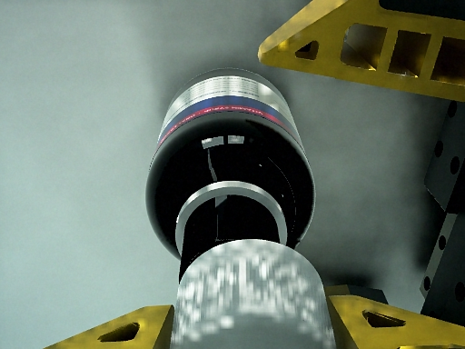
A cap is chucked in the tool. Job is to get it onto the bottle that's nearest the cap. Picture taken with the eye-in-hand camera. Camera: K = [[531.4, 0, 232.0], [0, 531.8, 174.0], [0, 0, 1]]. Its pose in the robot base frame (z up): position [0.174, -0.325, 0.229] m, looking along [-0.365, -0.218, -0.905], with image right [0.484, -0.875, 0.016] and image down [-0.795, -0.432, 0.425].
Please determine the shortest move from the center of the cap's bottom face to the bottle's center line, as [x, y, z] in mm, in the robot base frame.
[-6.8, -0.1, 0.0]

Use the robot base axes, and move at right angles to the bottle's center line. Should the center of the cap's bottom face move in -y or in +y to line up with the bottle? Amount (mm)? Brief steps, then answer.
Move right ≈ -3.5 mm, along [0.52, -0.85, 0.00]
Move away from the camera ≈ 5.9 mm, along [-0.85, -0.52, 0.00]
y: -3.5 × -0.85 + 5.9 × -0.52 = -0.1 mm
So: -y, 0.1 mm

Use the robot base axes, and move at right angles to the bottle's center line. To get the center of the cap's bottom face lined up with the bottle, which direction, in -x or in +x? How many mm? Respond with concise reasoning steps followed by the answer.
Move right ≈ -3.5 mm, along [0.52, -0.85, 0.00]
Move away from the camera ≈ 5.9 mm, along [-0.85, -0.52, 0.00]
x: -3.5 × 0.52 + 5.9 × -0.85 = -6.8 mm
So: -x, 6.8 mm

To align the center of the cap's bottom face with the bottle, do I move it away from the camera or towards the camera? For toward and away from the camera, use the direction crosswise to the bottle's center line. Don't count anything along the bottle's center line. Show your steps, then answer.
Leading end at (250, 299), bottle at (232, 280)
Gap along the axis ≈ 14.1 mm
Pushed straight on, it lands at (247, 257)
Its miss has a component of 22.7 px towards the camera
Scale that way ≈ 3.88 px/mm
Offset = 22.7 / 3.88 = 5.9 mm
So: Away

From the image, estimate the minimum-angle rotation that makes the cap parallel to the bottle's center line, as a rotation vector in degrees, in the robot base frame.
[1, 2, 0]

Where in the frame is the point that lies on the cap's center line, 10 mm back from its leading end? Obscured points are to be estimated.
(252, 338)

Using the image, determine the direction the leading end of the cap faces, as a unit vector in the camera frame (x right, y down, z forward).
[0.01, -0.44, 0.90]

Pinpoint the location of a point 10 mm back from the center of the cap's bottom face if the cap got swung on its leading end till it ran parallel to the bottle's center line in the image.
(253, 337)
